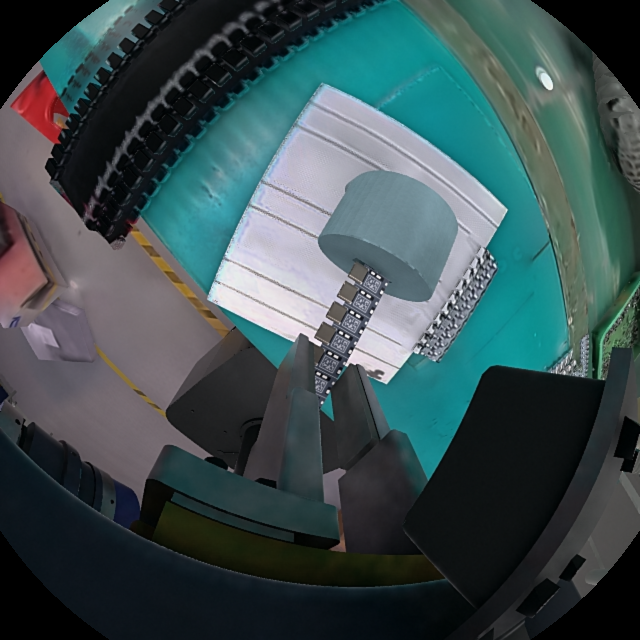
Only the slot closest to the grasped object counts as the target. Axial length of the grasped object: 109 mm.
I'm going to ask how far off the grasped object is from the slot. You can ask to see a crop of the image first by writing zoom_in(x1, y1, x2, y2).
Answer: zoom_in(260, 210, 450, 400)
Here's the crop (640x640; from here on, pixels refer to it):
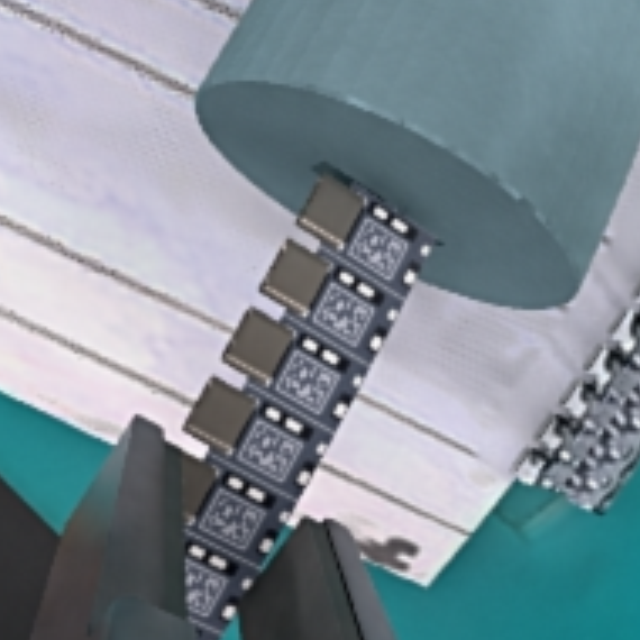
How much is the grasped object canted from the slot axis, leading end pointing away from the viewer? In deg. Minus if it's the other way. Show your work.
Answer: If it were straight, the grasped object would be seen about 72° from end-on
It's seen about 72° from end-on
Its tail end leans 72 - 72 = 0°
Answer: 0
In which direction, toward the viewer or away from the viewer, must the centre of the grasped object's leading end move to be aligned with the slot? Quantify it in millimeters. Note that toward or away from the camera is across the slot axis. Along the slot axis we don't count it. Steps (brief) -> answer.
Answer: Leading end at (383, 202), slot at (380, 205)
Gap along the axis ≈ 1.6 mm
Pushed straight in, it lands at (388, 193)
Its miss has a component of 14.2 px toward the viewer
Scale that way ≈ 2.07 px/mm
Offset = 14.2 / 2.07 = 6.9 mm
Answer: Away, 6.9 mm
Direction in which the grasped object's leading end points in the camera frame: [0.47, -0.88, 0.06]
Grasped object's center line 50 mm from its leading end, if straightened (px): (219, 512)
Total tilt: 1 degree
